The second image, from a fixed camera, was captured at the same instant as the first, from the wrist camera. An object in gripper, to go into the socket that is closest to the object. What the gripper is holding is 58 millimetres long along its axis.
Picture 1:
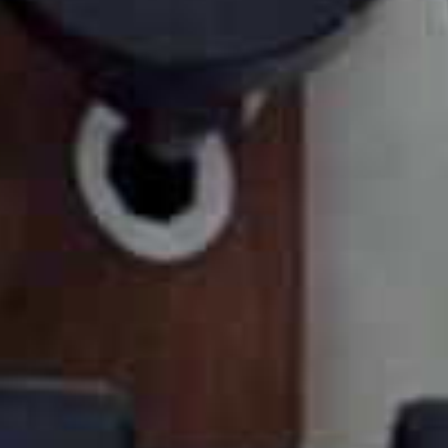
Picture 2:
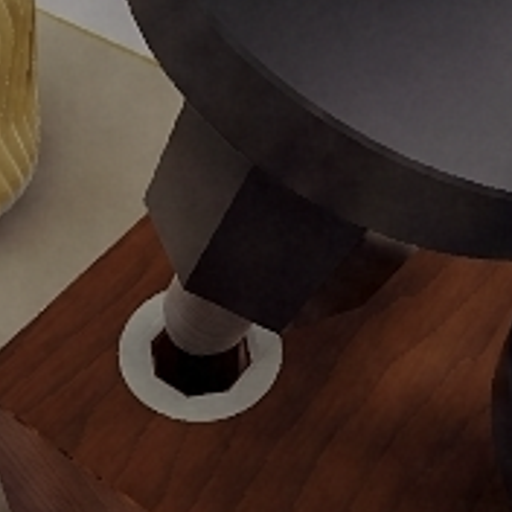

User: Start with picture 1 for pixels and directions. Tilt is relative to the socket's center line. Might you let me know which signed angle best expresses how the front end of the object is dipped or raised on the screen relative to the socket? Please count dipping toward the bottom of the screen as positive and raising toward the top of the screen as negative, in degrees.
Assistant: +2°
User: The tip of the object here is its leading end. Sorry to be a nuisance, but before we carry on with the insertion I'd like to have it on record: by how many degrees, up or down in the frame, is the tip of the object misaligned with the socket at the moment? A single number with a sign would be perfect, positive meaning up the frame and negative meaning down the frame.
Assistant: -2°
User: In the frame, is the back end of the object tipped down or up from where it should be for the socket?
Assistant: up
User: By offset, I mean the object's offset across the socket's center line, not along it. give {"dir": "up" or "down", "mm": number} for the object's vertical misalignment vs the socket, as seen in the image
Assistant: {"dir": "up", "mm": 2}
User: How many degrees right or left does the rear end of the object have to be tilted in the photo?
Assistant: 19° right.
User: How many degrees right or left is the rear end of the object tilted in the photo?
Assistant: 19° left.
